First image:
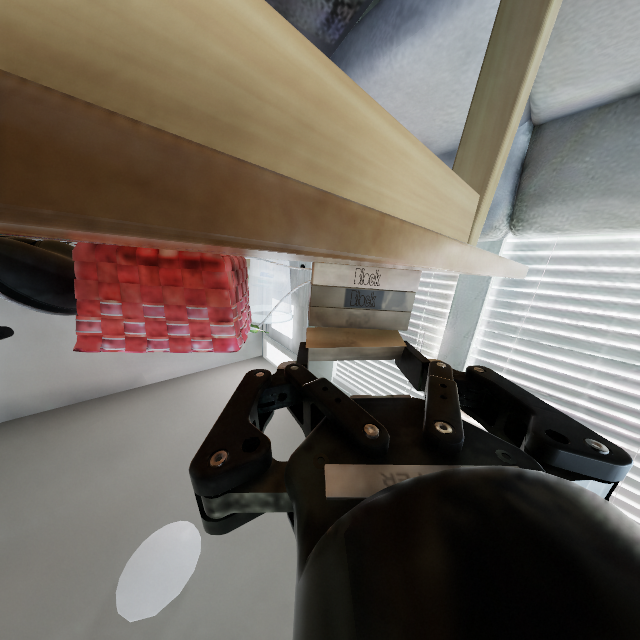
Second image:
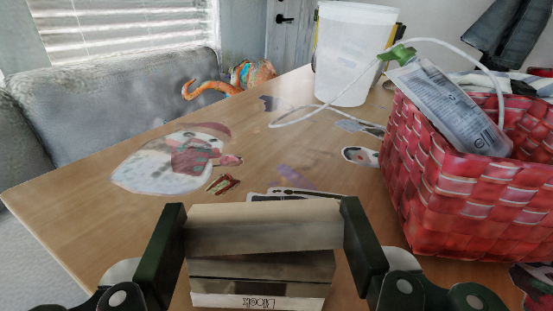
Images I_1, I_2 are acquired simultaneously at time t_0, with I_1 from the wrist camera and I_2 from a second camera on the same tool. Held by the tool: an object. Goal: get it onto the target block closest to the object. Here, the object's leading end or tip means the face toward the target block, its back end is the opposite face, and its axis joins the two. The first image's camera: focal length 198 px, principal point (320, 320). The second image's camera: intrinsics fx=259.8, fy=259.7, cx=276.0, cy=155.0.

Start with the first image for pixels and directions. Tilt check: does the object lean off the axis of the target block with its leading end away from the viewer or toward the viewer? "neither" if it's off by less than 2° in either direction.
Toward
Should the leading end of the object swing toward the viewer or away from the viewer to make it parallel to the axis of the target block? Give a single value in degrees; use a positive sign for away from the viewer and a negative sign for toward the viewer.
21
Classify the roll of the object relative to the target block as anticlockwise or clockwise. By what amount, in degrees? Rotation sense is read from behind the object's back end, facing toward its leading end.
Anticlockwise, 3°
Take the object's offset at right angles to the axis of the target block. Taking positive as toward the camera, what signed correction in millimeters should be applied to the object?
-4.5 mm
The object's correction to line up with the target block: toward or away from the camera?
Away
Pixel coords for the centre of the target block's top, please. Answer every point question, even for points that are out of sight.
(355, 323)
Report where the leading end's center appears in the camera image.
(354, 336)
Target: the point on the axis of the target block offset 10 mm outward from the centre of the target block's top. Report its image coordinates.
(353, 335)
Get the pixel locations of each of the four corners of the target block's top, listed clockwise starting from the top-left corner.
(307, 317), (393, 321), (408, 331), (308, 326)
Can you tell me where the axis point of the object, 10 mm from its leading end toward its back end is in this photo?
(352, 345)
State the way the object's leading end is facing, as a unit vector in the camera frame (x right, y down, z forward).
[0.01, -0.81, -0.59]
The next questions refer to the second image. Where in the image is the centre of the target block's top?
(262, 242)
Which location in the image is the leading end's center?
(265, 238)
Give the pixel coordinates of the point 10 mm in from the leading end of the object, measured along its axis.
(264, 220)
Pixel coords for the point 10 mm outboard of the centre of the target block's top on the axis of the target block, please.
(263, 229)
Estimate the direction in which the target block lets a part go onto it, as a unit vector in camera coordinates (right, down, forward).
[-0.07, 0.82, 0.56]
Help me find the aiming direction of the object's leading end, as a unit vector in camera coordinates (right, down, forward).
[0.03, 0.97, 0.25]
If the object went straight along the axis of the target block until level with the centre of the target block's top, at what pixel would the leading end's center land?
(264, 249)
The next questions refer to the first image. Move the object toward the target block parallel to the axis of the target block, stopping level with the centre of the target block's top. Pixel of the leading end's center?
(355, 325)
